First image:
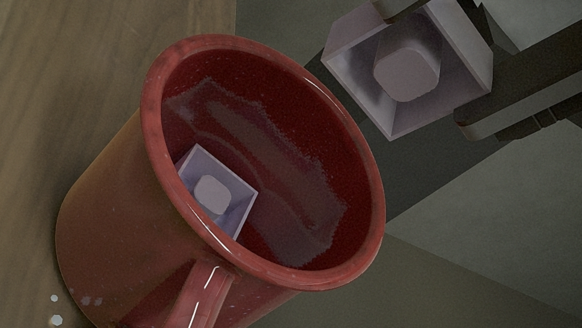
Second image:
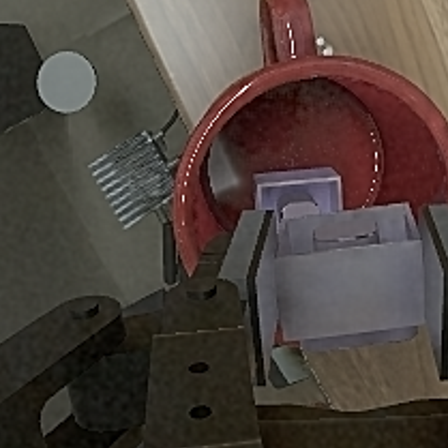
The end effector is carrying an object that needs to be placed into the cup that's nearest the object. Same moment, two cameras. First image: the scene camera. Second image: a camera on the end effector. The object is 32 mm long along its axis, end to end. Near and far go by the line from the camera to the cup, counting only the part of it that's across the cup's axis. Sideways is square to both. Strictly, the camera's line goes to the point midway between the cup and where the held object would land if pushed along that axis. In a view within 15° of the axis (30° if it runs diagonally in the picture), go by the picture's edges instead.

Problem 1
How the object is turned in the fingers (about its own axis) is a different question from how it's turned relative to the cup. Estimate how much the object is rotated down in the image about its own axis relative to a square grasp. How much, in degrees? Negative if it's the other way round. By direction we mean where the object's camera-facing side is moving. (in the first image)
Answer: +6

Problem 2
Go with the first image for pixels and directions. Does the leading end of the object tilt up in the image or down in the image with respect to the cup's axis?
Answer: up

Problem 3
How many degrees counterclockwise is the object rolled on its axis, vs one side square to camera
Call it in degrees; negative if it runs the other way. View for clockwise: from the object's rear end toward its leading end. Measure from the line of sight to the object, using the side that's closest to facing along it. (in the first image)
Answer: +26

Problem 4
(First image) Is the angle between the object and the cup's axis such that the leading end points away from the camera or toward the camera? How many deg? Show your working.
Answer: If it were straight, the object would be seen about 60° from end-on
It's seen about 64° from end-on
Its rear end leans 64 - 60 = 4° away from the camera, so its leading end points toward the camera
=> 4° toward

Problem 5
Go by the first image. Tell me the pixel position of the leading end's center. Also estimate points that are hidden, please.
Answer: (361,82)

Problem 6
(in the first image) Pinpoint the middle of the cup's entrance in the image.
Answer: (278,149)

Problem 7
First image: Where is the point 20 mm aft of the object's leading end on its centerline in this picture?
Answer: (421,49)

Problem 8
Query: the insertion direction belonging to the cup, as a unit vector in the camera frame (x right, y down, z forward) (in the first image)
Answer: [-0.60, 0.50, 0.62]

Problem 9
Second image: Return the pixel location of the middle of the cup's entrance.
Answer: (326,209)

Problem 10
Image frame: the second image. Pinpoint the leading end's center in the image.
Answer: (349,246)

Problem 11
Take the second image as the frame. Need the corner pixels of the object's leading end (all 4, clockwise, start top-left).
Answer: (281,218), (407,202), (415,273), (293,289)

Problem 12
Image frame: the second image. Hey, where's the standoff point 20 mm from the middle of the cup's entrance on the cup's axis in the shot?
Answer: (339,226)

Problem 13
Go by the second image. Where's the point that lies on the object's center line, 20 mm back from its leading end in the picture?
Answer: (350,273)

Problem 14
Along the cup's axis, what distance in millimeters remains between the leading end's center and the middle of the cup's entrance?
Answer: 37.6 mm

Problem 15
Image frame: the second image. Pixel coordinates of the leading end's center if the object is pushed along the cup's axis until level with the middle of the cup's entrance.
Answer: (323,210)

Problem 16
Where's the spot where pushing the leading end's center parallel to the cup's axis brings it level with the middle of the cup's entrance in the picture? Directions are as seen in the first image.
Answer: (281,151)
